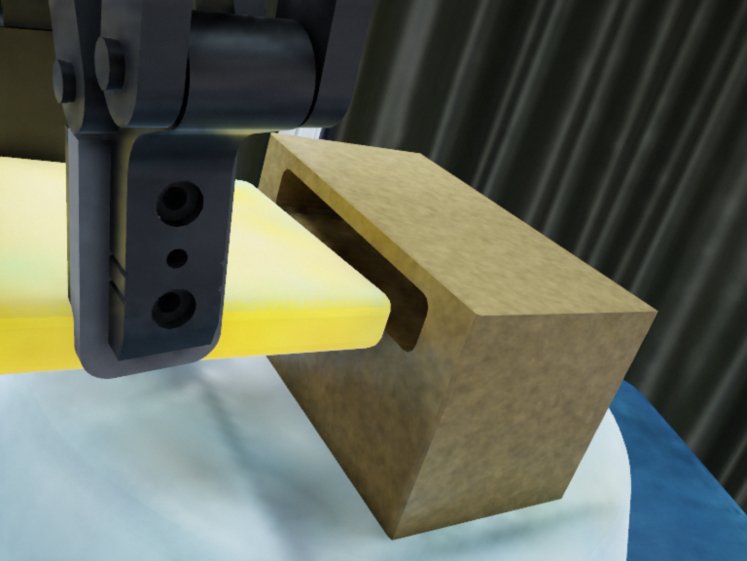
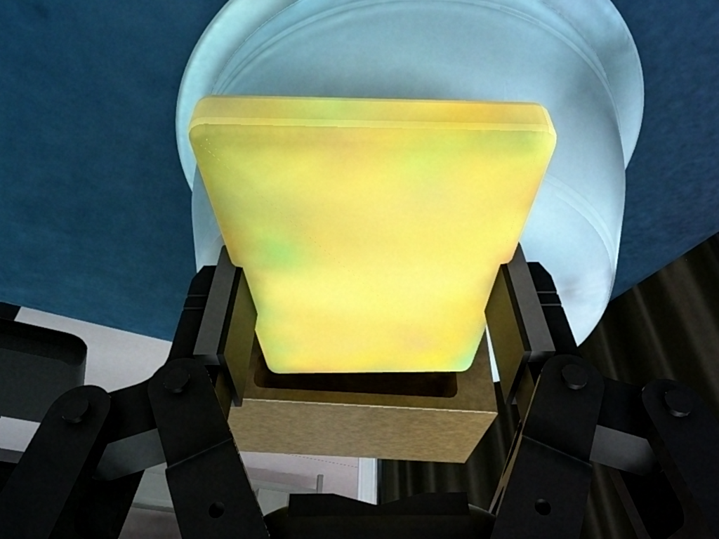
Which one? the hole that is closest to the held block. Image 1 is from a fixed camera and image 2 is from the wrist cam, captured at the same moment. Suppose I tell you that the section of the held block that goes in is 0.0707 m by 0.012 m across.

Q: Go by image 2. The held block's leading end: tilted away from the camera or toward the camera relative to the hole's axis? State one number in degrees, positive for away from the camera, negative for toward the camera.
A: 2.0
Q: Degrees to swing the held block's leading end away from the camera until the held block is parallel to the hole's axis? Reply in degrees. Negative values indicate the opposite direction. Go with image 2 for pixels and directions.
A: -2.0
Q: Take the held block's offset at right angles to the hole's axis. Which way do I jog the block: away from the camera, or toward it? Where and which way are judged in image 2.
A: toward
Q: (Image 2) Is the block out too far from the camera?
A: Yes
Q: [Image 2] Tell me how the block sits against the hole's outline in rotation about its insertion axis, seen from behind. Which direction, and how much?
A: Counterclockwise, 2.3 degrees
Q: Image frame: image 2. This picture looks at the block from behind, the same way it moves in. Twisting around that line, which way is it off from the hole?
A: Counterclockwise.
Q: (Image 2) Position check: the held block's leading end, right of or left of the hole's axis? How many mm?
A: Right, 3.5 mm
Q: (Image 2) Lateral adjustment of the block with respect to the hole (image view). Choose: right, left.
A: Left
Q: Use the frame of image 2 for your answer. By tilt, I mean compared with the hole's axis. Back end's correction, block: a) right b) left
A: a
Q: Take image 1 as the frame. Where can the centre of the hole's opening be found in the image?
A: [339, 248]
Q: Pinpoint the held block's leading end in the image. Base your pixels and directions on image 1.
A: [309, 254]
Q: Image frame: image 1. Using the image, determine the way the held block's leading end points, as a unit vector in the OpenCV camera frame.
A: [0.79, 0.01, 0.62]
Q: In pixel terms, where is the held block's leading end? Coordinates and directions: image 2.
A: [368, 359]
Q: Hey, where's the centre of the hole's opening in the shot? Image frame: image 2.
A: [356, 375]
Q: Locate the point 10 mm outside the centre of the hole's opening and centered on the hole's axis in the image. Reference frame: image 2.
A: [358, 361]
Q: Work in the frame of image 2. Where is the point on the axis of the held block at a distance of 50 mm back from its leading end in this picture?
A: [370, 277]
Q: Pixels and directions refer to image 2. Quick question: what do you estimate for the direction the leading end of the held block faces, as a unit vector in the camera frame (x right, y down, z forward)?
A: [0.00, 0.60, 0.80]
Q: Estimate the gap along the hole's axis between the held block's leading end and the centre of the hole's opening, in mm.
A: 4.9 mm
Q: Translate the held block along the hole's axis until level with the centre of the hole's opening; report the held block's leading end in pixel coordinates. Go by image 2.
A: [367, 366]
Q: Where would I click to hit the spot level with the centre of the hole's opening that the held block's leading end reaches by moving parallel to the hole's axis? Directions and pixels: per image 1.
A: [327, 254]
